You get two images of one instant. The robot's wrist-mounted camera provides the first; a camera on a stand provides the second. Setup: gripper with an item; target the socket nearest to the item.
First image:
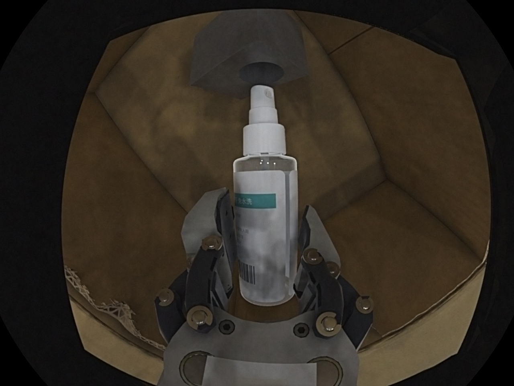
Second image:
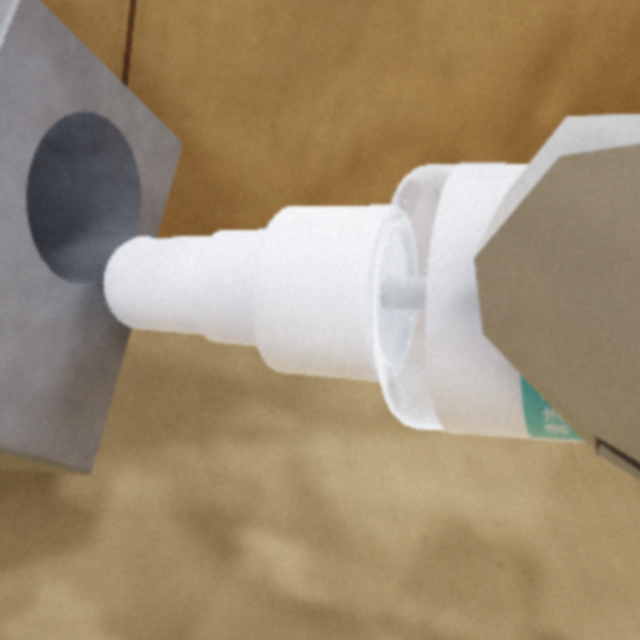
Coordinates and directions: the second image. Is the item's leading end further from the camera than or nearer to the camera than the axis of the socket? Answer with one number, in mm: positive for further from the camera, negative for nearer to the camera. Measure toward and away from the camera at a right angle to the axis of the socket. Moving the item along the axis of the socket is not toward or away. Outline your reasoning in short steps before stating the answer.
The second image: leading end at (130, 282), socket at (89, 198)
The first image: leading end at (262, 88), socket at (261, 73)
Let g be the gap along the axis, d the offset away from the second image's camera, and s the offset downward in the second image
s ≈ 13.2 mm
In the second image it looks 6.1 mm out along the axis: 0.8 g + 0.6 d - 0.03 s = 6.1
In the first image it looks 0.0 mm across the axis (right is positive): 0.89 d - 0.46 s = 0.0
Solving: g = 3.0 mm, d = 6.8 mm
Final answer: 6.8
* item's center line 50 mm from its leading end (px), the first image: (264, 163)
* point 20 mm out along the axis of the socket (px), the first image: (262, 103)
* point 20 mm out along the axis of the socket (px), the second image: (206, 198)
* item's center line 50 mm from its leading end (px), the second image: (428, 294)
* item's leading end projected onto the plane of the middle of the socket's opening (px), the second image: (113, 281)
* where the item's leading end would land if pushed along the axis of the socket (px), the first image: (261, 84)
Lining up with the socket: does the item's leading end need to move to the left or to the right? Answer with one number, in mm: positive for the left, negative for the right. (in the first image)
0.0
